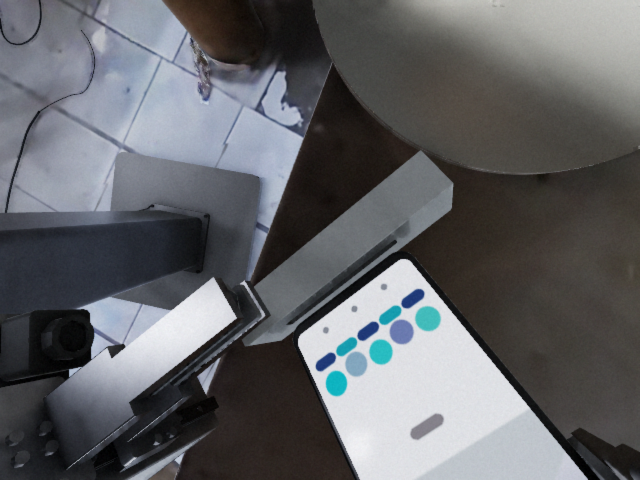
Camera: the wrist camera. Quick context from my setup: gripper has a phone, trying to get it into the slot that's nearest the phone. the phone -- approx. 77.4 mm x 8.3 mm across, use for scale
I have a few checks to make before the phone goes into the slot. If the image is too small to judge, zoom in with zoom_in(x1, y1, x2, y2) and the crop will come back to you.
zoom_in(170, 100, 550, 480)
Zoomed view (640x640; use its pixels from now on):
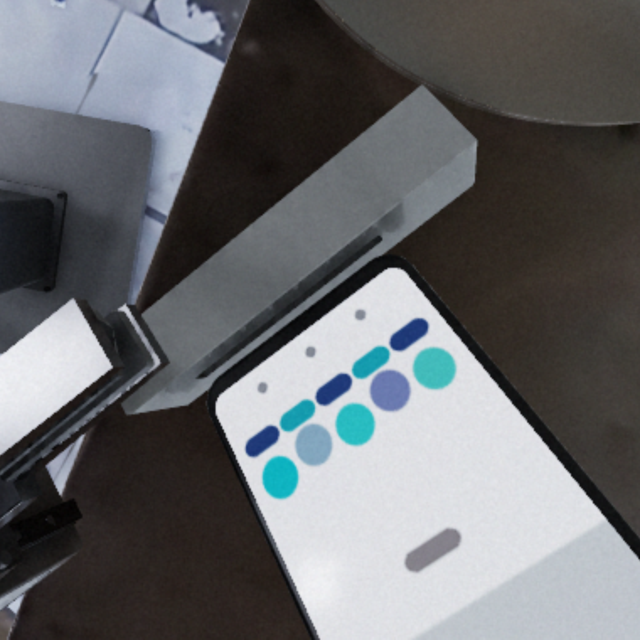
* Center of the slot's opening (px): (287, 310)
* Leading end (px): (296, 321)
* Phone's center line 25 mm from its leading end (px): (338, 389)
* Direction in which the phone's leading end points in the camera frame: [-0.44, -0.69, 0.57]
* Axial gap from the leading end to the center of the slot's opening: 7 mm
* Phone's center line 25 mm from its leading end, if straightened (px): (344, 390)
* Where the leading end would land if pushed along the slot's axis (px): (283, 303)
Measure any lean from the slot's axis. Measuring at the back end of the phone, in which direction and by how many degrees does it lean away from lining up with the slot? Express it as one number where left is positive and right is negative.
+3°
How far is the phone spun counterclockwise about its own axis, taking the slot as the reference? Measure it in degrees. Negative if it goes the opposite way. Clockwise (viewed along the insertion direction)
0
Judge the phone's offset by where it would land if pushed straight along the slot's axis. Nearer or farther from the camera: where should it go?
farther
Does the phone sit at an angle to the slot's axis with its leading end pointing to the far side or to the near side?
Far side
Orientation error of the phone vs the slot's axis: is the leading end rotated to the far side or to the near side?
Far side
